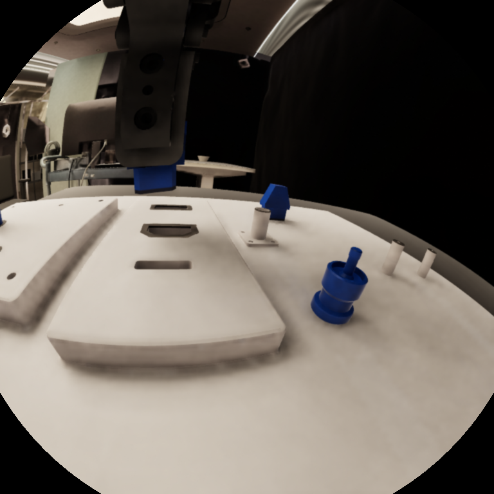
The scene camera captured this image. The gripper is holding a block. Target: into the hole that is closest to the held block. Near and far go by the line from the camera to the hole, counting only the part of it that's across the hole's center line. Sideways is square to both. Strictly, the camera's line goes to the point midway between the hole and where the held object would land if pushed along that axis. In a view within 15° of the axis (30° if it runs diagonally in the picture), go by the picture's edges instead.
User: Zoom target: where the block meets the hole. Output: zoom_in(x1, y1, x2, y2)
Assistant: zoom_in(70, 140, 210, 280)
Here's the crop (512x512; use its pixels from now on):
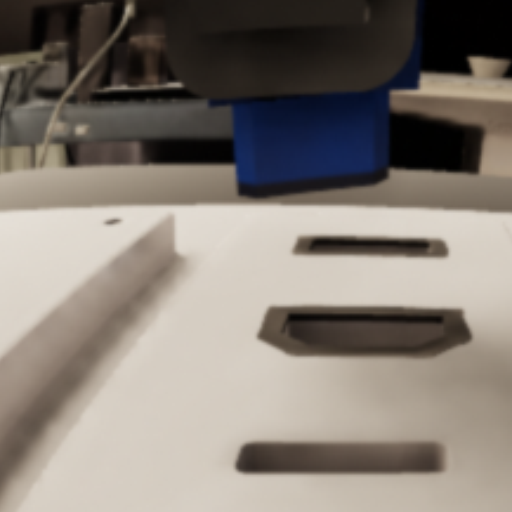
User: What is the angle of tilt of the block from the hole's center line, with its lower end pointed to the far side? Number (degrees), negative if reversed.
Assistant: 8
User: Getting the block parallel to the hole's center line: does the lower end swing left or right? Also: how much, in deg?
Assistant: 5° left
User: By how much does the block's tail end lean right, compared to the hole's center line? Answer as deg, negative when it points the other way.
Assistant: -5
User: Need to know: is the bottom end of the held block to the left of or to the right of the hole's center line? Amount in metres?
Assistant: 0.0060 m left
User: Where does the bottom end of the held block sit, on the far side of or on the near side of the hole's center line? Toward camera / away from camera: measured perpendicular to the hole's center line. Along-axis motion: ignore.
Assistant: far side
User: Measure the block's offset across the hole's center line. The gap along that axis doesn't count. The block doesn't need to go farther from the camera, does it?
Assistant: No, it doesn't.
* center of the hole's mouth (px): [362, 328]
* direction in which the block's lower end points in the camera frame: [-0.14, 0.83, 0.54]
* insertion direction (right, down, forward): [-0.16, 0.90, 0.40]
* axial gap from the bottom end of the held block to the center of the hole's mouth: 0.0158 m
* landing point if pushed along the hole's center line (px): [310, 319]
